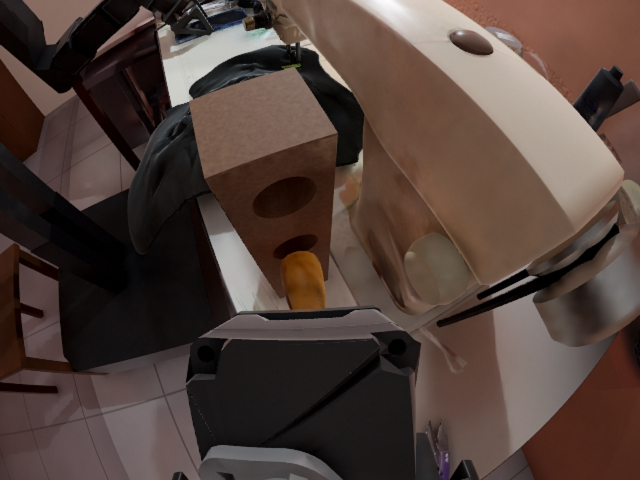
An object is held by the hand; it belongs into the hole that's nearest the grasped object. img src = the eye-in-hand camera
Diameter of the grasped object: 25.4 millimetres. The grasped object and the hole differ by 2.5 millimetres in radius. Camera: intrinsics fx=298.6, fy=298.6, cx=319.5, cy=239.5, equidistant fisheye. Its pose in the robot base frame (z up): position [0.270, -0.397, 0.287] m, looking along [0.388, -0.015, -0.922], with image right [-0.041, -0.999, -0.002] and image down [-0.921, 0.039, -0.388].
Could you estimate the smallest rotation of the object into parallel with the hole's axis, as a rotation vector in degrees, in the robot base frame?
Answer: [0, 0, 11]
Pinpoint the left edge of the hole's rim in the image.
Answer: (273, 256)
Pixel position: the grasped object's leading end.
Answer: (297, 254)
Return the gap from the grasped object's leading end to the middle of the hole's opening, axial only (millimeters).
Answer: 4 mm
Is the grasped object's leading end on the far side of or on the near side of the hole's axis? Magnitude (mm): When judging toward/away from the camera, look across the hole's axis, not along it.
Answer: Far side, 2 mm
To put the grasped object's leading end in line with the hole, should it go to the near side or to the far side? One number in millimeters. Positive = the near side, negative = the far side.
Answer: 2
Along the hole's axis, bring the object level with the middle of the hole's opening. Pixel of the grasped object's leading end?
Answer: (295, 248)
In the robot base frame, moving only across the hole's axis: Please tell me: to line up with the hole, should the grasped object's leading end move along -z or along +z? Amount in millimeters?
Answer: +z, 2 mm
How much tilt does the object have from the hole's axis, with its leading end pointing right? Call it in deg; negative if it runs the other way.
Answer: 11
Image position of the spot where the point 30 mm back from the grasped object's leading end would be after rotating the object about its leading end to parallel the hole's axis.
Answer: (315, 297)
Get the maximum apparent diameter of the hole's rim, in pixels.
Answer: 49 px
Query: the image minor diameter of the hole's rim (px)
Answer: 18 px
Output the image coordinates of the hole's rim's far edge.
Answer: (298, 255)
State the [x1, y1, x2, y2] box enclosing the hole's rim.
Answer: [272, 234, 318, 259]
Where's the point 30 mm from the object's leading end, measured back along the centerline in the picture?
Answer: (306, 300)
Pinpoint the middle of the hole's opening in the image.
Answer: (295, 247)
